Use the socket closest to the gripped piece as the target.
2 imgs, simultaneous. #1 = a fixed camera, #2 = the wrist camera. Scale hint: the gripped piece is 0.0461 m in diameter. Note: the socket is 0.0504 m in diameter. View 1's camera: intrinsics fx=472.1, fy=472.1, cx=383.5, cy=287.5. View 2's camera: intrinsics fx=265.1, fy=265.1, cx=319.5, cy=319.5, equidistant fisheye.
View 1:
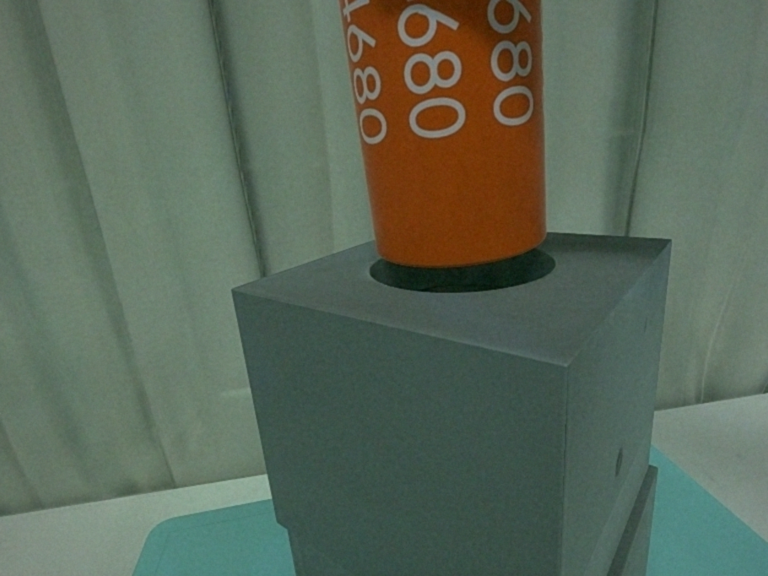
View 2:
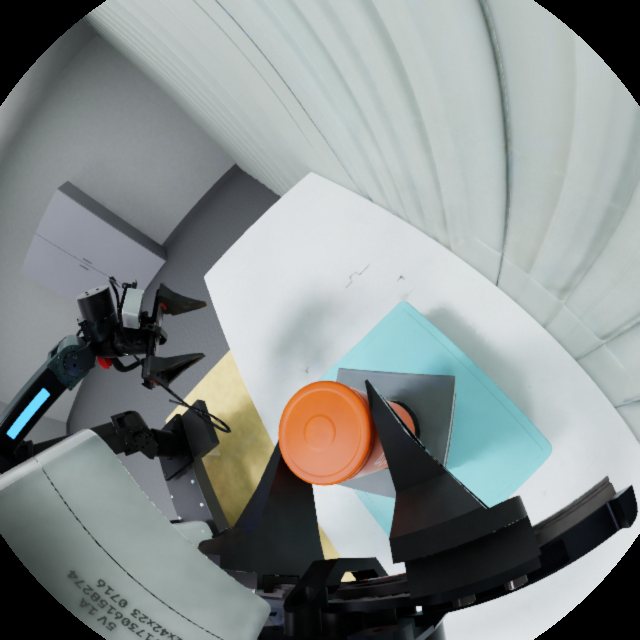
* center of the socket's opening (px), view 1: [459, 263]
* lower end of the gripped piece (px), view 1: [458, 240]
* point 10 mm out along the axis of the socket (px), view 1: [458, 228]
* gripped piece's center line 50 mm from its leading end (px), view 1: [441, 40]
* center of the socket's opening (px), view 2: [384, 434]
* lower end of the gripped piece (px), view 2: [382, 434]
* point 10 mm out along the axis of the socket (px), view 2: [380, 434]
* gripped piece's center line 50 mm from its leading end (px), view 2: [350, 434]
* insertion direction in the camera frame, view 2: [0.47, 0.37, 0.80]
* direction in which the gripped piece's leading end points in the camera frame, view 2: [0.53, 0.38, 0.76]
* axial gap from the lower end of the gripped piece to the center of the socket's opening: 6.5 mm
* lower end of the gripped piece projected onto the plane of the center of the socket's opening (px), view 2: [384, 434]
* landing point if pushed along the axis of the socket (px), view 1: [459, 262]
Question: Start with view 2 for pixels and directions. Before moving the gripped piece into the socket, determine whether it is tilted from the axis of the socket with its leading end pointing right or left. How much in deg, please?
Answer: right, 4°
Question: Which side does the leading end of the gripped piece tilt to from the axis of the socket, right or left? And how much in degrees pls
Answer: right, 4°
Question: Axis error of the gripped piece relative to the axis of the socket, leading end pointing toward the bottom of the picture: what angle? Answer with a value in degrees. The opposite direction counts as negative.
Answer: 1
